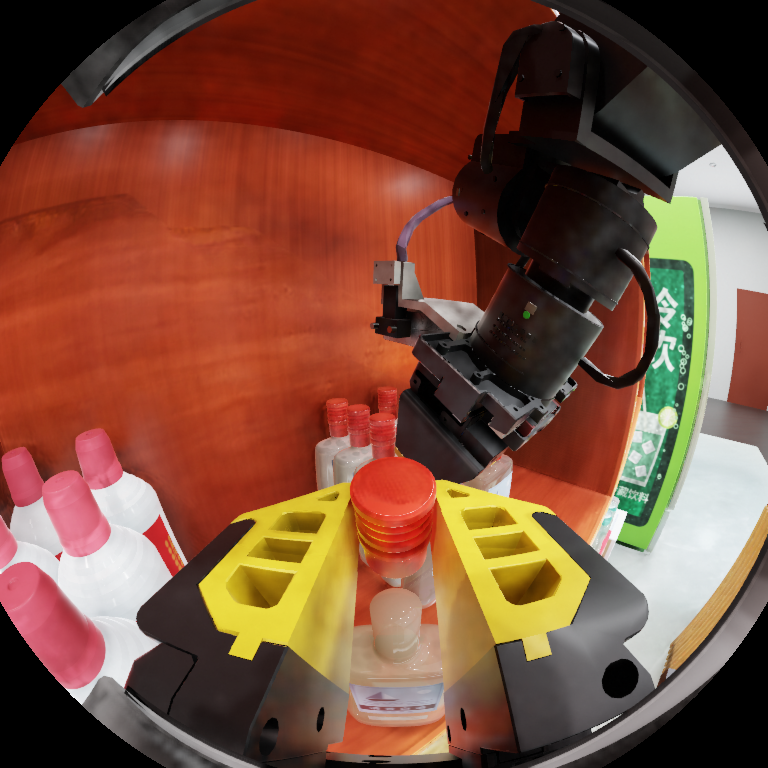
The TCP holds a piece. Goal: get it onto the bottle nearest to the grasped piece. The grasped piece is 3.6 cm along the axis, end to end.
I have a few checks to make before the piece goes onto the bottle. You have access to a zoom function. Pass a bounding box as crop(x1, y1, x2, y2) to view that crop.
crop(260, 430, 550, 720)
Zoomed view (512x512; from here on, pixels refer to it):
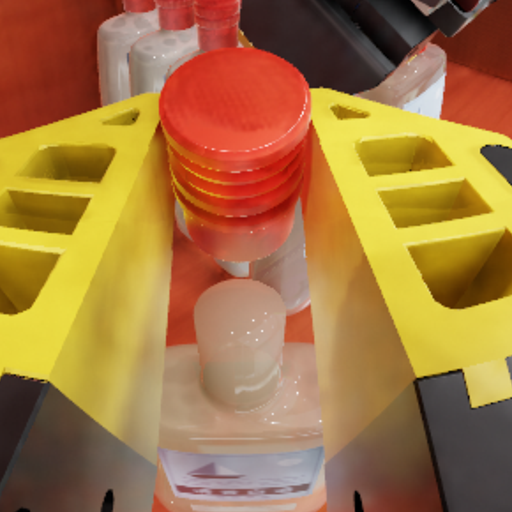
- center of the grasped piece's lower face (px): [239, 216]
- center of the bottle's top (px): [239, 312]
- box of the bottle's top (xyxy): [193, 278, 285, 348]
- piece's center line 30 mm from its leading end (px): [235, 122]
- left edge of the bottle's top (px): [193, 312]
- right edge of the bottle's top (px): [286, 310]
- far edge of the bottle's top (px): [238, 278]
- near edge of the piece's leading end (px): [241, 263]
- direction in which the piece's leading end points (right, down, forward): [0.05, 0.87, 0.48]
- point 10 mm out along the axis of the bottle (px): [239, 284]
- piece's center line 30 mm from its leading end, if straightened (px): [236, 90]
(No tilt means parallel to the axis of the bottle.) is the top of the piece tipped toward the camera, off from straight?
yes
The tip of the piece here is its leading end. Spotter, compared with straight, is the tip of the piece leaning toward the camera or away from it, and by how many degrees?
Away from the camera, 15°
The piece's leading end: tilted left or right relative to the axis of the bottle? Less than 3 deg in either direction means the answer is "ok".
ok
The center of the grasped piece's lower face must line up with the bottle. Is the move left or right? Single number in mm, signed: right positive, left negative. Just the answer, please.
-0.5
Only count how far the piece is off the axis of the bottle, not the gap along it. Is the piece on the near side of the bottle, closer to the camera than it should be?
No
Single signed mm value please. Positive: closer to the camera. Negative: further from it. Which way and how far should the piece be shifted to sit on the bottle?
10.3
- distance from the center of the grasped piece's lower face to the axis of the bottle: 10.3 mm
